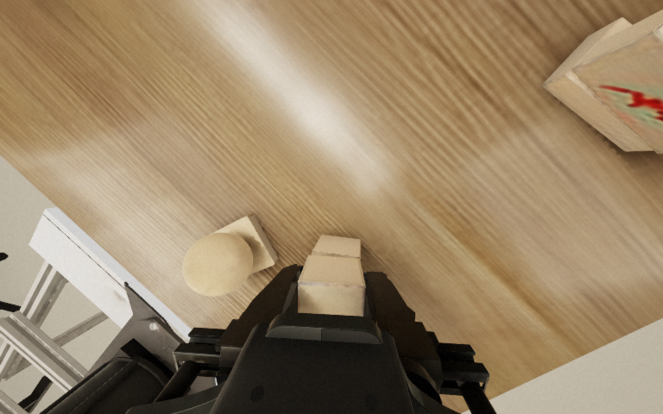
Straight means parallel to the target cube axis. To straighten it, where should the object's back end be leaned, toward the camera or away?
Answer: It should be leaned away from the camera.
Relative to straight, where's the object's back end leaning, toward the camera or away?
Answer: It's leaning toward the camera.
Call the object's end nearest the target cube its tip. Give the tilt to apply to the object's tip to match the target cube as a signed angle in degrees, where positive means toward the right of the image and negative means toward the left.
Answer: +5°
